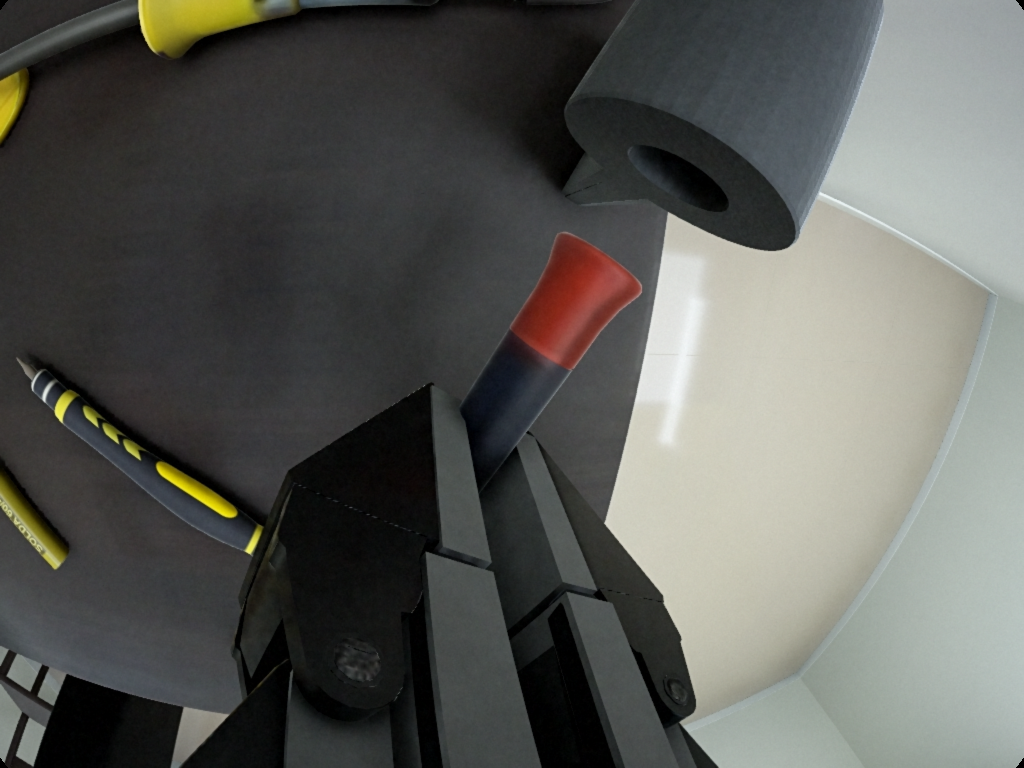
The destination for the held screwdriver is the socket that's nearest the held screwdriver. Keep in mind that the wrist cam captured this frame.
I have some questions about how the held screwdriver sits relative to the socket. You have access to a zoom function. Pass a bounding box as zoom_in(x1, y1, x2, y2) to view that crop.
zoom_in(420, 60, 860, 500)
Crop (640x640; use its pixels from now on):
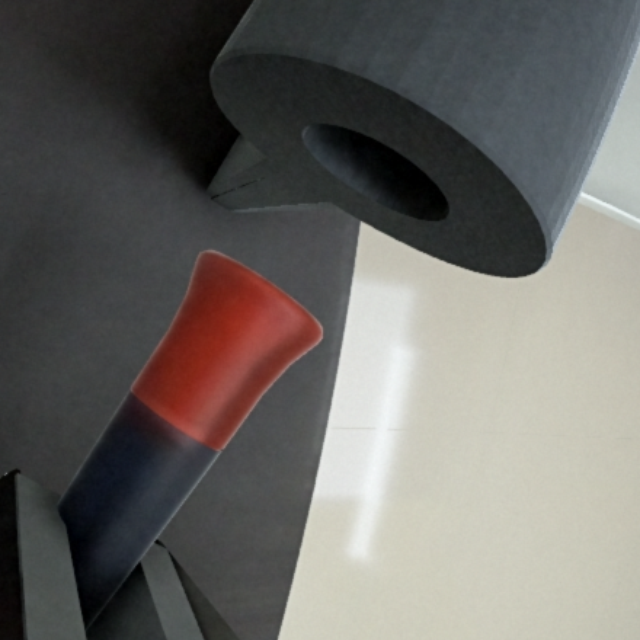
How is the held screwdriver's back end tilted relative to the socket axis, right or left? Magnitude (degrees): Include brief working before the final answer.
Leading end at [265, 289]
30 mm back along its center line: [114, 507]
If it were straight, that would be at [131, 516]
The difference has a component of 18.6 px left
At about 8.6 px/mm, that's 18.6 / 8.6 = 2.2 mm
Its back end leans asin(2.2 / 30) = 4° that way, so its leading end points right
Answer: Left, 4 degrees
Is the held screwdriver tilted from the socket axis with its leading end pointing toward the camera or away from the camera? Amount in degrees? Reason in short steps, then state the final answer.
If it were straight, the held screwdriver would be seen about 84° from end-on
It's seen about 83° from end-on
Its back end leans 84 - 83 = 1° toward the camera, so its leading end points away from the camera
Answer: Away, 1 degree
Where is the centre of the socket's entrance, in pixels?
[374, 173]
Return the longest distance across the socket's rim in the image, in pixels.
168 px
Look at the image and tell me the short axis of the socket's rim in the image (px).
54 px
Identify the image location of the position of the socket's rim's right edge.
[445, 218]
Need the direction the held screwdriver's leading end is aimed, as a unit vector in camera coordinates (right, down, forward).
[0.55, -0.80, -0.22]
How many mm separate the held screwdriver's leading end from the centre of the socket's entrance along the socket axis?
18.2 mm
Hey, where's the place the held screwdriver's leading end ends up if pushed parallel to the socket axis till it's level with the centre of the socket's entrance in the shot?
[342, 155]
